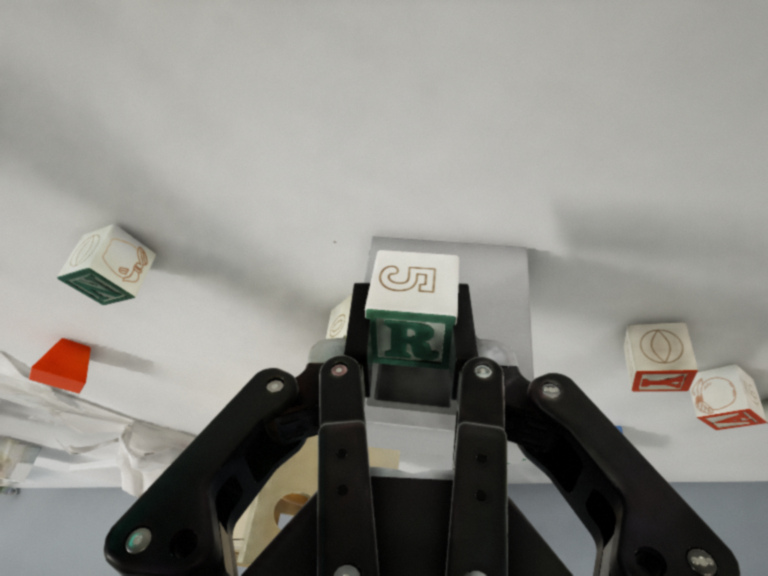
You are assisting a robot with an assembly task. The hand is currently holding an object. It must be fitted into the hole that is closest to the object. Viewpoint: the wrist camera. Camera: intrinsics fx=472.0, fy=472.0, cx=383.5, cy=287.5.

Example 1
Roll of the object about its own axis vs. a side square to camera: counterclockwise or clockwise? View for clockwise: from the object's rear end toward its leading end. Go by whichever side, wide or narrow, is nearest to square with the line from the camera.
Clockwise
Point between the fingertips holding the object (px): (410, 302)

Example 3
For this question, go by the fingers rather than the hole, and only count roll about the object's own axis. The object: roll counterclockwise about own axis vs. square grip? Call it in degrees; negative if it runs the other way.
-5
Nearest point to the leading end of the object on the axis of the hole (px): (416, 347)
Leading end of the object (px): (412, 335)
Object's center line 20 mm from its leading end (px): (413, 300)

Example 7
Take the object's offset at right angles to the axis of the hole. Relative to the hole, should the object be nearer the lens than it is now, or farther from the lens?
Nearer
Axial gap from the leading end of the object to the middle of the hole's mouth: 19.6 mm

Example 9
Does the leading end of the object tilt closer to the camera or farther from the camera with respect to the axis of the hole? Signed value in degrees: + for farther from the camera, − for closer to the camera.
-12

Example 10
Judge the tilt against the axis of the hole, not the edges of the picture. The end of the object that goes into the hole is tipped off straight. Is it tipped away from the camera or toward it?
toward
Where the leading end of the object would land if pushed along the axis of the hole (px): (412, 357)
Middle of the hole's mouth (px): (415, 368)

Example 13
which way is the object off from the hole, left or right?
left
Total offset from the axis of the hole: 5.2 mm
